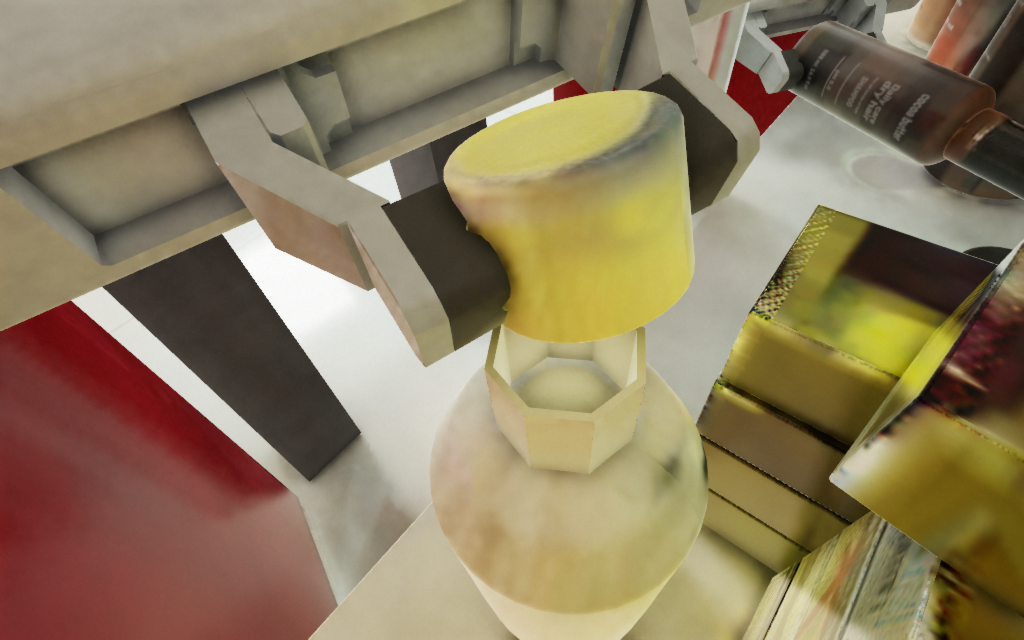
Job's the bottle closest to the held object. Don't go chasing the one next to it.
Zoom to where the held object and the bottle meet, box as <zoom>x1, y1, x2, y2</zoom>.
<zoom>350, 10, 800, 460</zoom>
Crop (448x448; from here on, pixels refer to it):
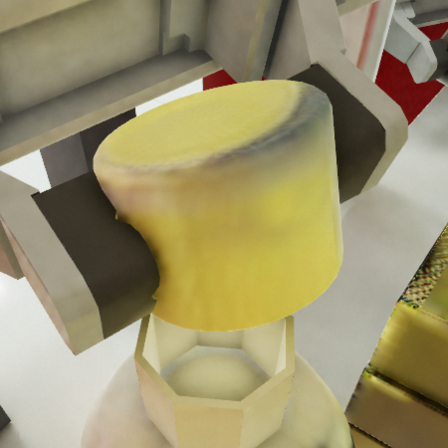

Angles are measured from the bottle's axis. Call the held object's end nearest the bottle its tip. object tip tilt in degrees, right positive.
12.4

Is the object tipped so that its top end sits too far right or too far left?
left

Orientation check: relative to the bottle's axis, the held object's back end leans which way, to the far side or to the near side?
far side

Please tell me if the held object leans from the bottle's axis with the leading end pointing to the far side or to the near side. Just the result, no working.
near side

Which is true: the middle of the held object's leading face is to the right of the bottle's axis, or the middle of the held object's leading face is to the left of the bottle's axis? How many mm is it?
right, 3.2 mm

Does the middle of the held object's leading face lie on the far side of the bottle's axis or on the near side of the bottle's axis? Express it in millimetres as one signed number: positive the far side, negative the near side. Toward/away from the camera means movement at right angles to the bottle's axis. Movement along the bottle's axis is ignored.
+8.5

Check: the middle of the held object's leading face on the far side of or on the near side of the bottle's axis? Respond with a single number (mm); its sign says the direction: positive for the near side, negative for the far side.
-8.5
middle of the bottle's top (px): (214,336)
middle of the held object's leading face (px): (236,268)
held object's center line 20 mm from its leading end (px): (212,155)
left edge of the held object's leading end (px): (140,282)
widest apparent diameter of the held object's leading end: 206 px
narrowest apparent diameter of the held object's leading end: 115 px
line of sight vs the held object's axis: 56.3 degrees
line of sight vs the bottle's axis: 35.0 degrees
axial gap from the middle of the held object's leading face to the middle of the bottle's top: 8.1 mm
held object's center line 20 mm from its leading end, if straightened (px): (242,168)
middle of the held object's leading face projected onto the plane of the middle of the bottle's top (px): (234,298)
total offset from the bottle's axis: 9.1 mm
